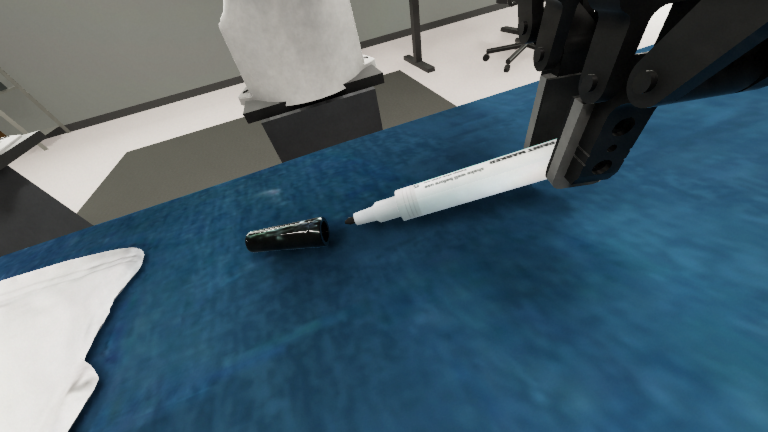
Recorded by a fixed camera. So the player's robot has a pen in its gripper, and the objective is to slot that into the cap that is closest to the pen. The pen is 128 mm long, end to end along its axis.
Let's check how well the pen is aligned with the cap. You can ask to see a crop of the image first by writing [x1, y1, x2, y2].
[300, 180, 400, 280]
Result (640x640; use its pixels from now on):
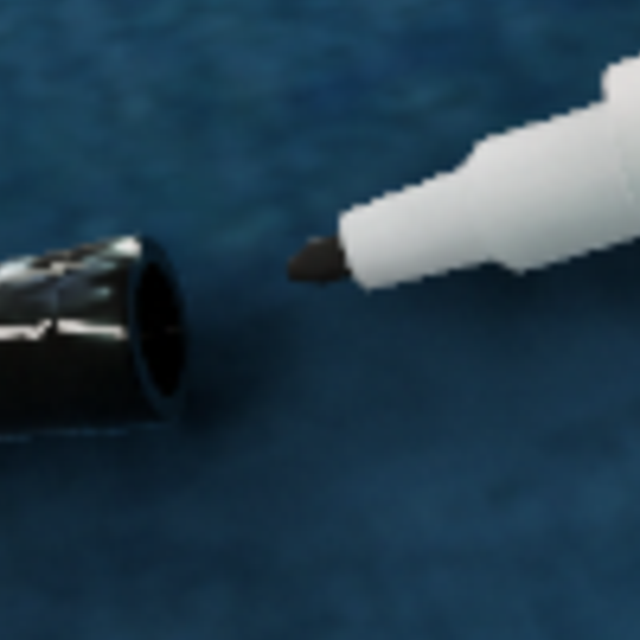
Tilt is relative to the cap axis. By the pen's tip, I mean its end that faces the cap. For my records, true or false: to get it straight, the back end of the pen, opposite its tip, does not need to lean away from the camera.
False
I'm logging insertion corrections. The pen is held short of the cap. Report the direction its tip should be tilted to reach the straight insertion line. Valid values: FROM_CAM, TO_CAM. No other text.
TO_CAM
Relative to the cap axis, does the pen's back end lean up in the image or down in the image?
Up
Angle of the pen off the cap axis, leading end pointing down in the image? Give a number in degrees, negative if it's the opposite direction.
8
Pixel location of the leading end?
(288, 272)
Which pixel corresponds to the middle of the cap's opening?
(160, 329)
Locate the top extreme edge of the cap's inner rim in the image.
(150, 261)
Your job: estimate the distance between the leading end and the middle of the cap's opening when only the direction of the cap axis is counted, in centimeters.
1.17 cm
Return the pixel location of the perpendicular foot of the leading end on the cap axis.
(293, 310)
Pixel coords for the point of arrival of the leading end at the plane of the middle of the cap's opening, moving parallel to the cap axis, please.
(156, 291)
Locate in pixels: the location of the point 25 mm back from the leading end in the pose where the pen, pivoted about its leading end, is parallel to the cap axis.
(578, 229)
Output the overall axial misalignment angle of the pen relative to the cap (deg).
11°
